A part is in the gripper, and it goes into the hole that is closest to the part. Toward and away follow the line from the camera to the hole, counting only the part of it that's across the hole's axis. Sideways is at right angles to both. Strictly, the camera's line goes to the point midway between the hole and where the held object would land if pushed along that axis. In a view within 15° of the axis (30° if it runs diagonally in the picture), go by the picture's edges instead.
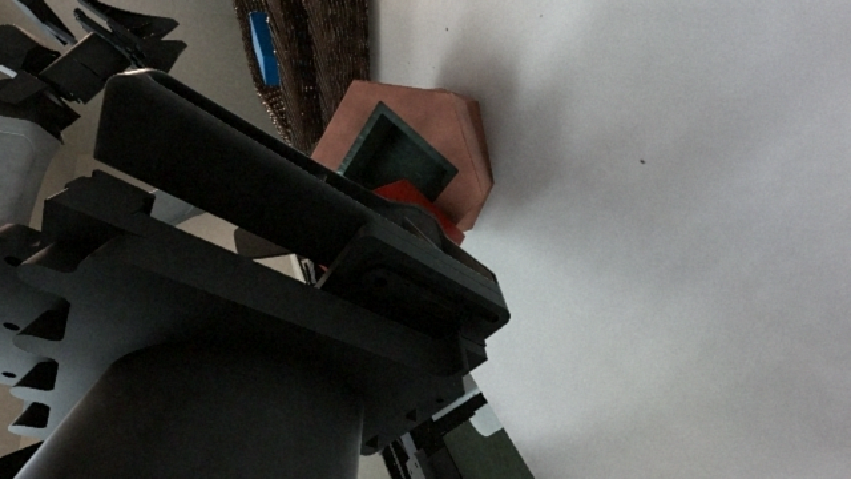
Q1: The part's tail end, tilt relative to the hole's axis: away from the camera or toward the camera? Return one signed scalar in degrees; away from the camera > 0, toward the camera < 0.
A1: 0

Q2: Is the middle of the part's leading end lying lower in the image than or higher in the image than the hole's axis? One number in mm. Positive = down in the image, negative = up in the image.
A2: 37.6

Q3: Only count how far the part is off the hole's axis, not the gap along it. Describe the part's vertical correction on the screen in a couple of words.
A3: Move it up

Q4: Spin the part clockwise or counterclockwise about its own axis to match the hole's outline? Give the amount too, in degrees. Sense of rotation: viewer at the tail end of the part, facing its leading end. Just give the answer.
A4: 1° counterclockwise
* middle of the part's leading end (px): [411, 234]
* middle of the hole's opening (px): [390, 175]
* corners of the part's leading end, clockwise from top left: [405, 177], [467, 235], [416, 285], [361, 233]
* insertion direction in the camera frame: [0.29, -0.31, 0.91]
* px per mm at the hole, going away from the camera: 1.5
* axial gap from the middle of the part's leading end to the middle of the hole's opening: 1.3 mm
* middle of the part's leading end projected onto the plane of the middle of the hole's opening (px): [411, 233]
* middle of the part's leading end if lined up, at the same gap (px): [389, 176]
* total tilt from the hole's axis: 0°
